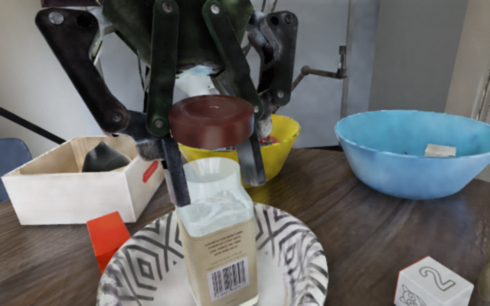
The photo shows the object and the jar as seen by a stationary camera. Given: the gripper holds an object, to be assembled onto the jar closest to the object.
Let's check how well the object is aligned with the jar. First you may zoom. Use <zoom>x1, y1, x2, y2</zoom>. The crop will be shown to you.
<zoom>170, 70, 310, 210</zoom>
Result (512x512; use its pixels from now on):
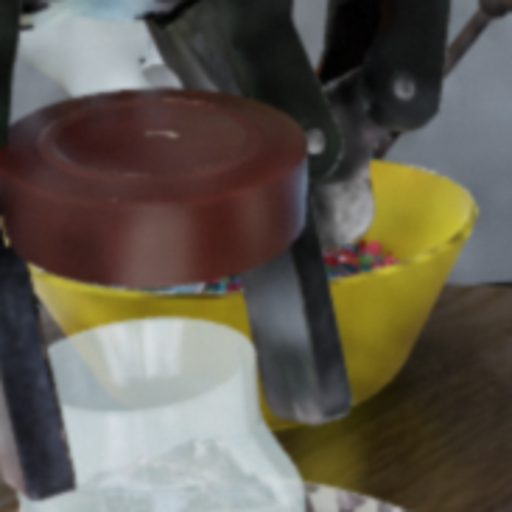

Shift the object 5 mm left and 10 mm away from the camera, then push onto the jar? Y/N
No. Tilt the object's top 3° left and 9° away from the camera, pivoting on its bottom. Then make that move, and guide it straight on.
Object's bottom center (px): (156, 215)
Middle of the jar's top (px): (140, 362)
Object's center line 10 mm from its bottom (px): (153, 152)
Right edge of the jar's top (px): (255, 348)
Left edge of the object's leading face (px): (4, 225)
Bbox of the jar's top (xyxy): [22, 317, 255, 418]
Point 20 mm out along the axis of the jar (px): (126, 248)
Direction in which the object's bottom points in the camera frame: [-0.01, 0.86, 0.51]
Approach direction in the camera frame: [0.06, 0.93, 0.37]
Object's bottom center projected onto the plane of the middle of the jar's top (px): (174, 383)
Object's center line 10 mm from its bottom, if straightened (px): (149, 148)
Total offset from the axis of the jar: 11 mm
